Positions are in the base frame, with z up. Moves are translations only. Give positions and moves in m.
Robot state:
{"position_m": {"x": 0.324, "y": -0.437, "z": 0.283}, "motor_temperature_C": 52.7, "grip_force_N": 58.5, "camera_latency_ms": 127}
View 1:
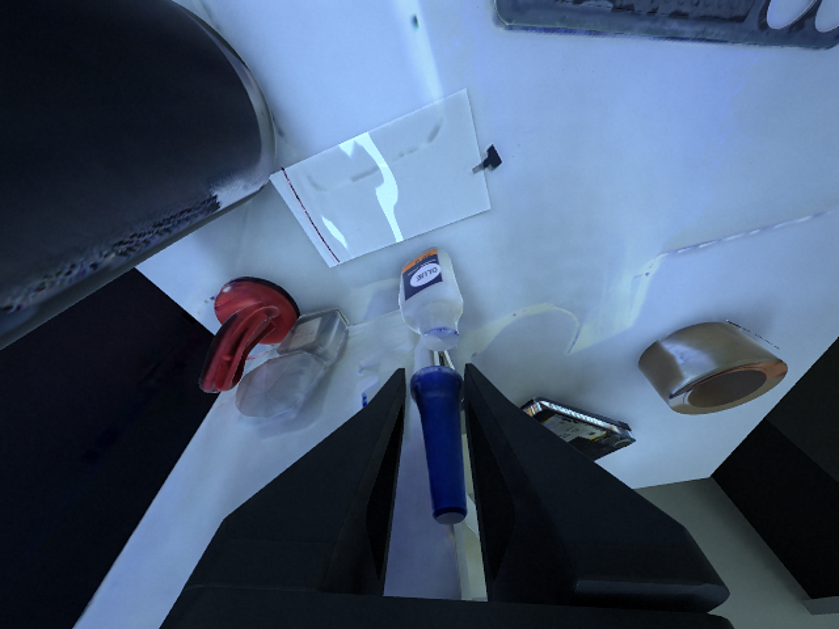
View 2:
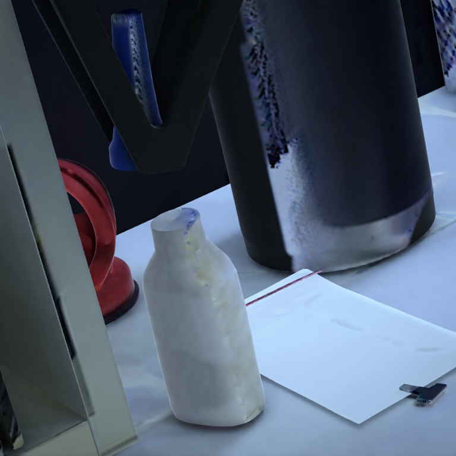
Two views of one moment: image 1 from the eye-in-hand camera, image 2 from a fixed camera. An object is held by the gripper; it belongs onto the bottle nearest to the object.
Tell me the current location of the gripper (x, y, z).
{"x": 0.324, "y": -0.437, "z": 0.283}
